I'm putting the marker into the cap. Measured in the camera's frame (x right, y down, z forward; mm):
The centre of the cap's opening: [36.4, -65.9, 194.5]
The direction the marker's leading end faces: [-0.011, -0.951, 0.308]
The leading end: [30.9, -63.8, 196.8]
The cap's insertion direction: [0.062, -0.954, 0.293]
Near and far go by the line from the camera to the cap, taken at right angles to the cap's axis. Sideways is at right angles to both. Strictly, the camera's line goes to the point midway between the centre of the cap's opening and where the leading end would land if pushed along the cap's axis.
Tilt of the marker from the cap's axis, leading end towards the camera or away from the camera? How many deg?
0°
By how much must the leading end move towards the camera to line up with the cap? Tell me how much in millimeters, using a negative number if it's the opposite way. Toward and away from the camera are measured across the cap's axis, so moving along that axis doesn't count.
2
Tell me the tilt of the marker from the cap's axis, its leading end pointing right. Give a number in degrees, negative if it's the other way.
-4
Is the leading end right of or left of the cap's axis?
left
